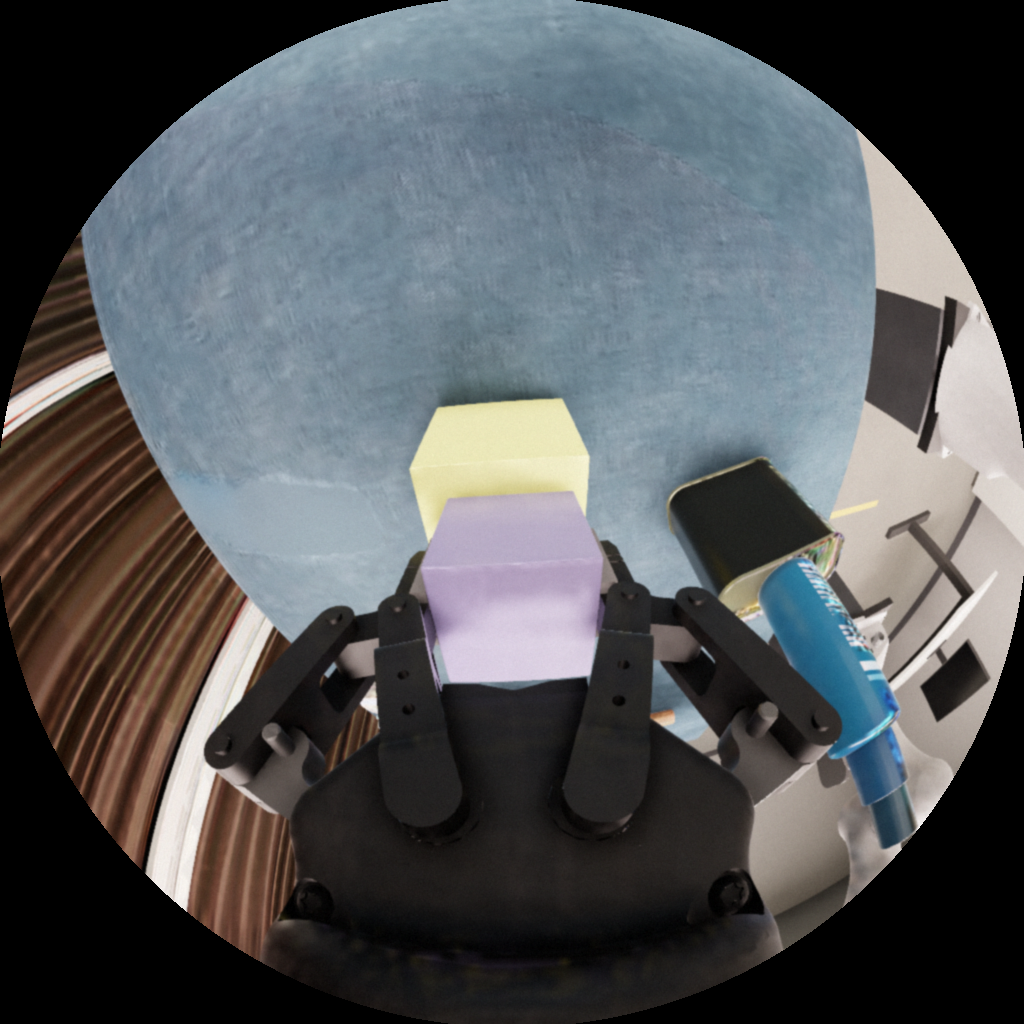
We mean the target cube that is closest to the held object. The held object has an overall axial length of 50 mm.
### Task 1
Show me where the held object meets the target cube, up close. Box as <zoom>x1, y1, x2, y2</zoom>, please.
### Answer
<zoom>350, 400, 740, 790</zoom>
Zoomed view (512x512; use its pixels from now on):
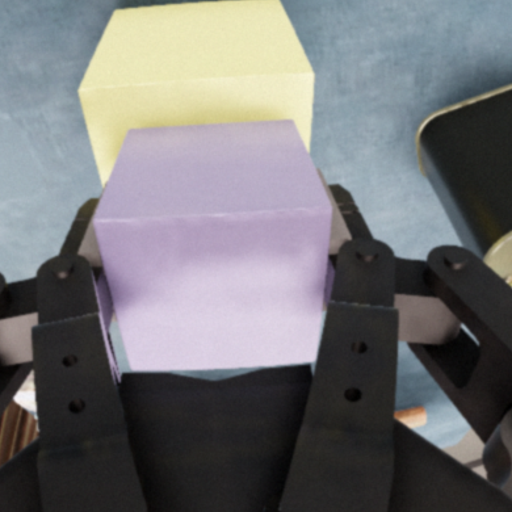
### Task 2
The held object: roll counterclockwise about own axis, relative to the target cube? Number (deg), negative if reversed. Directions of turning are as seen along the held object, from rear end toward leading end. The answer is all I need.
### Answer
0
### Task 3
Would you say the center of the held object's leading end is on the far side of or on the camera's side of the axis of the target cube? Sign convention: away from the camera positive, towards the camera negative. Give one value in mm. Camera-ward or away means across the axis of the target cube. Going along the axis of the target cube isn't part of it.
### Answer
3.0
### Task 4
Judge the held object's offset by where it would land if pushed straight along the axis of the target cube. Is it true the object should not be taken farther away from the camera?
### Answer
Yes
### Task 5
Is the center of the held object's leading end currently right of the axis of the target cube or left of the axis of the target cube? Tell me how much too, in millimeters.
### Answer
Right, 3.6 mm
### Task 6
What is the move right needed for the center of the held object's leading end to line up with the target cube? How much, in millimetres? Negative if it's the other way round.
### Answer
-3.6
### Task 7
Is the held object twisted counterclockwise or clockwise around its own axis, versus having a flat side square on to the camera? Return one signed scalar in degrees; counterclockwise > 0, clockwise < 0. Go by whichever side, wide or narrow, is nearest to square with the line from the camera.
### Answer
2
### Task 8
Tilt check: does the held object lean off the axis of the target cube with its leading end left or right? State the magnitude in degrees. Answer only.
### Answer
Right, 1°
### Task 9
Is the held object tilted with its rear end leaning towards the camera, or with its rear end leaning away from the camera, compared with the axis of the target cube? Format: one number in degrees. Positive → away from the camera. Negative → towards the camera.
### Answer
-12
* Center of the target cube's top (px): (203, 174)
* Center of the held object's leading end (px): (215, 195)
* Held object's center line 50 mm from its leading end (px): (218, 304)
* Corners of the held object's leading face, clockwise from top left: (127, 128), (293, 118), (290, 251), (148, 259)
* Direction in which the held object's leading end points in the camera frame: [-0.01, -0.42, 0.91]
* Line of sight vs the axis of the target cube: 40°
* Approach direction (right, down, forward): [-0.03, -0.60, 0.80]
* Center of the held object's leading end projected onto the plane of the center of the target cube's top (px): (214, 180)
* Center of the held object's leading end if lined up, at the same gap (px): (203, 188)
